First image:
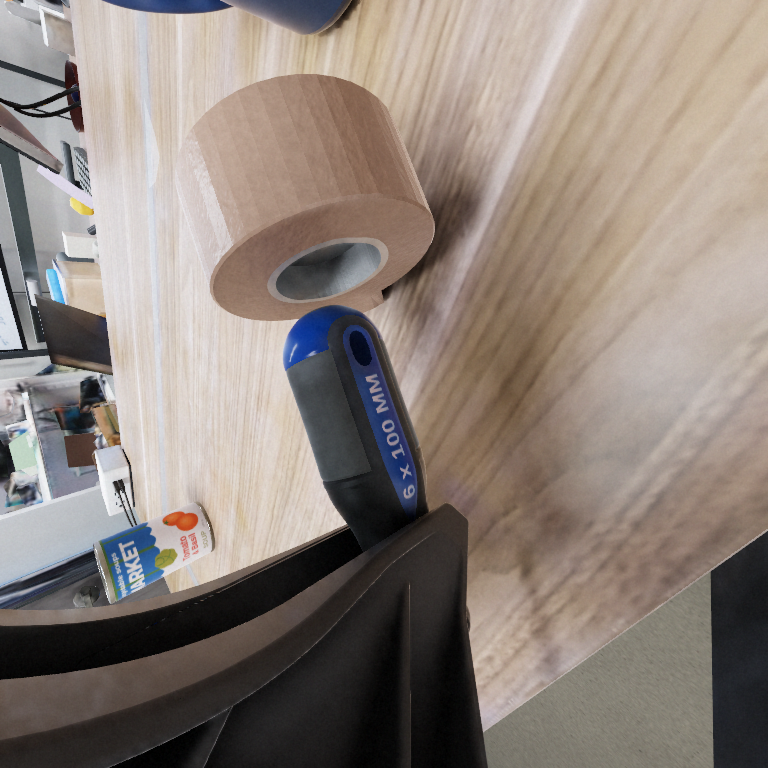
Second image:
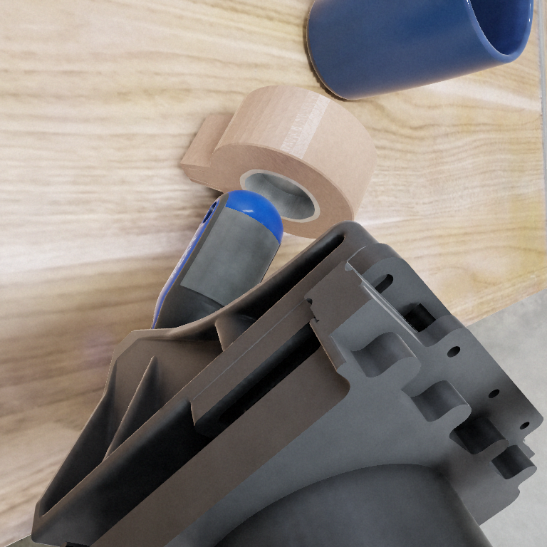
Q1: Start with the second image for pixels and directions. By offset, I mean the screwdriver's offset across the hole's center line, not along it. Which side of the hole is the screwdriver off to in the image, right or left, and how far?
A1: Left, 7.5 mm
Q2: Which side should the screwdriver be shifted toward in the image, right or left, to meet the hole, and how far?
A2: Right, 7.5 mm
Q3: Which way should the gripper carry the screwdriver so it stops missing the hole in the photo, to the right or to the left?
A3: It should carry it to the right.
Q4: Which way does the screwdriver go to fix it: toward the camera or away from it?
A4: Away from the camera, 5.8 mm.
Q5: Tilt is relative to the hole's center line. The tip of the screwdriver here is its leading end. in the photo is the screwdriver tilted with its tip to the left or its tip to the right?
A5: right
